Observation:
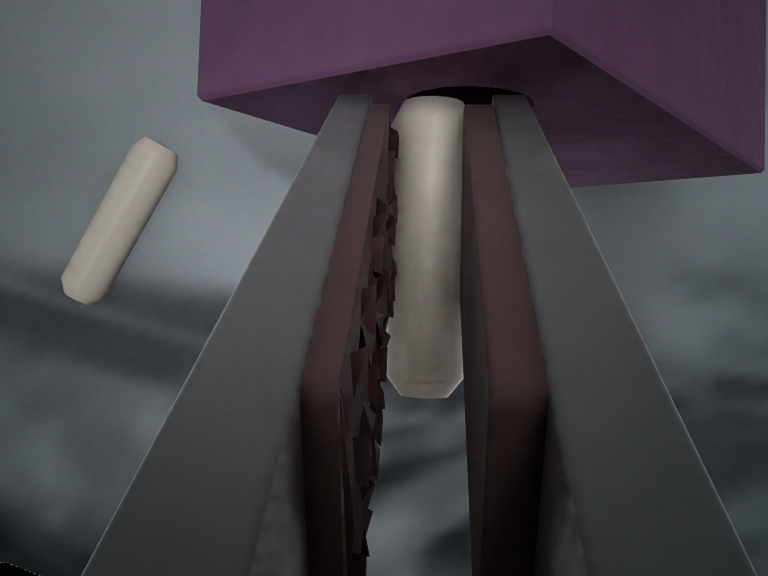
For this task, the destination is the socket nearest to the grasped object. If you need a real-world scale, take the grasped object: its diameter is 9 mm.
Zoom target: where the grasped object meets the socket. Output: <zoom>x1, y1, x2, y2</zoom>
<zoom>270, 0, 700, 430</zoom>
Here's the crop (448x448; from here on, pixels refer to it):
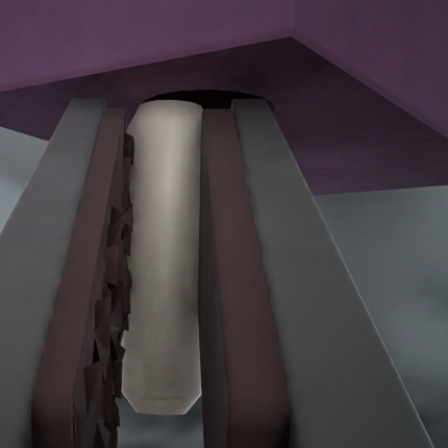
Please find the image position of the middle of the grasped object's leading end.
[170, 103]
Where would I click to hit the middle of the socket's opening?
[206, 108]
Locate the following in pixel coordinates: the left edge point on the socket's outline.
[138, 107]
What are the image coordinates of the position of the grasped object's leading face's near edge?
[170, 93]
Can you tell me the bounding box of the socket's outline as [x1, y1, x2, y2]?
[138, 89, 275, 124]
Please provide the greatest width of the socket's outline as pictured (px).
136
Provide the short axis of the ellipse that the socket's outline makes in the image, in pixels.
35
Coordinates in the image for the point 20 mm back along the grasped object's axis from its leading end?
[164, 291]
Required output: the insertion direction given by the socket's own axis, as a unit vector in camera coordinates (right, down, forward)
[0.03, -1.00, 0.05]
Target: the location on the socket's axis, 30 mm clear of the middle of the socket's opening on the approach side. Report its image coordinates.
[199, 383]
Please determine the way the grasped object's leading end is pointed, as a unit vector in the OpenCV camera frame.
[0.03, -1.00, 0.03]
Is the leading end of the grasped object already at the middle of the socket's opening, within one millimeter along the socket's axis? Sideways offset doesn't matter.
Yes
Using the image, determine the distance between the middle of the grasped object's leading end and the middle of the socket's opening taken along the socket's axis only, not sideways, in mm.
0.4
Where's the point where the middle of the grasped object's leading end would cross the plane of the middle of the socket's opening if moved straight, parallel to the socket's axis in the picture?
[170, 99]
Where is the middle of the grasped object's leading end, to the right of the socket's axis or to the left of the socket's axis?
Left
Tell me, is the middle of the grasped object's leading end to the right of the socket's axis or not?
No
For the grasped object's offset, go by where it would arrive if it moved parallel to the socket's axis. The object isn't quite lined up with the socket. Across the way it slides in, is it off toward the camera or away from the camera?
toward
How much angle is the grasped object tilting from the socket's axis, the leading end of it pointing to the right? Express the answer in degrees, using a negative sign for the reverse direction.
0
